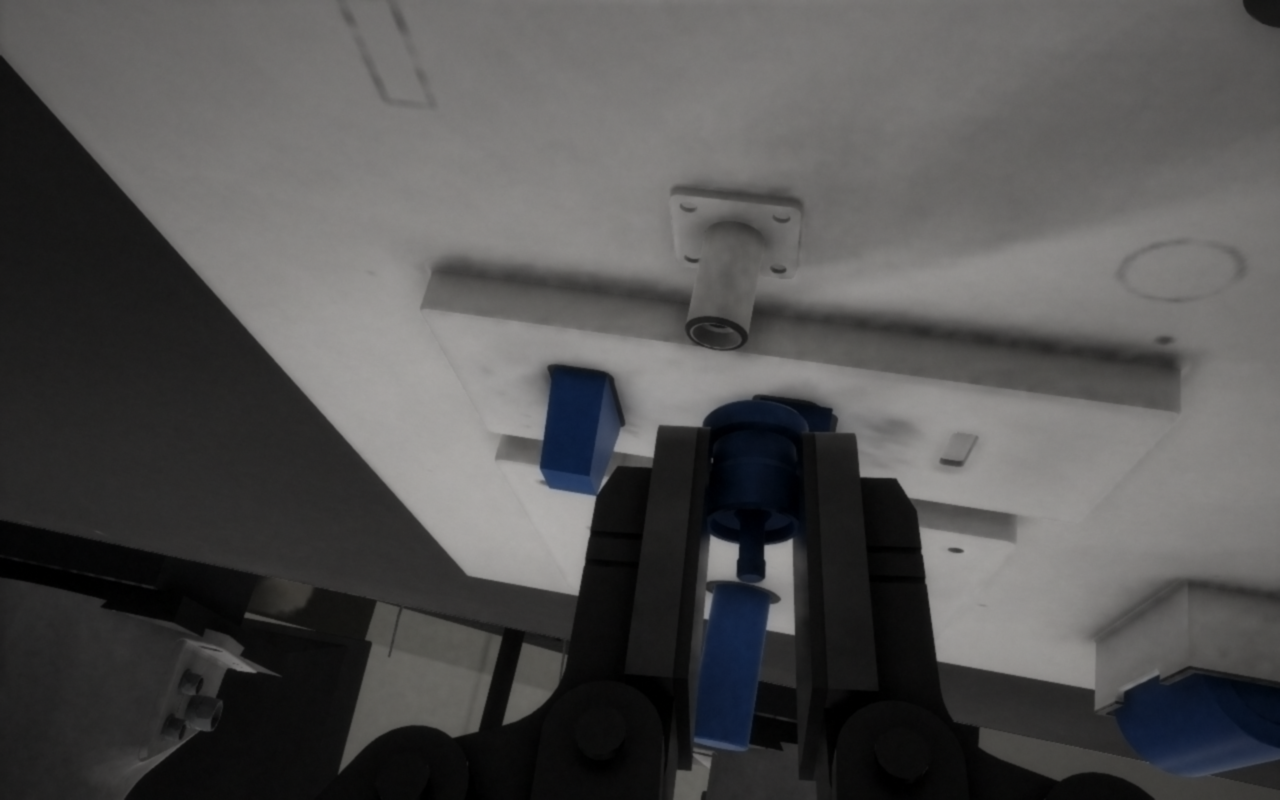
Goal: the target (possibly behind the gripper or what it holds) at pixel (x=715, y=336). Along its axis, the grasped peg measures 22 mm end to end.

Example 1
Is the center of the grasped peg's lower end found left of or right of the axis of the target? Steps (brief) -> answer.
Leading end at (755, 425), target at (715, 336)
Gap along the axis ≈ 7.5 mm
Pushed straight on, it lands at (763, 376)
Its miss has a component of 54.1 px right
Scale that way ≈ 7.42 px/mm
Offset = 54.1 / 7.42 = 7.3 mm
So: right
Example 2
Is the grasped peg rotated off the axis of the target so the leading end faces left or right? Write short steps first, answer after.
Leading end at (755, 425)
20 mm back along its center line: (751, 562)
If it were straight, that would be at (731, 566)
The difference has a component of 18.9 px right
At about 7.91 px/mm, that's 18.9 / 7.91 = 2.4 mm
Its back end leans asin(2.4 / 20) = 7° that way, so its leading end points left
So: left
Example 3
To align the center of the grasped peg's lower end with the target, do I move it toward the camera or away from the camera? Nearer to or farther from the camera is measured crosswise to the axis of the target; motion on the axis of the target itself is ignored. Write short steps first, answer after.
Leading end at (755, 425), target at (715, 336)
Gap along the axis ≈ 7.5 mm
Pushed straight on, it lands at (763, 376)
Its miss has a component of 31.3 px away from the camera
Scale that way ≈ 3.37 px/mm
Offset = 31.3 / 3.37 = 9.3 mm
So: toward
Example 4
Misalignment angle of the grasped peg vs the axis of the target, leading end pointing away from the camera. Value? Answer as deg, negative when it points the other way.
+7
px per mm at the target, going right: 7.6
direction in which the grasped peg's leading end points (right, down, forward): [0.08, -0.86, 0.51]
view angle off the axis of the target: 62 degrees
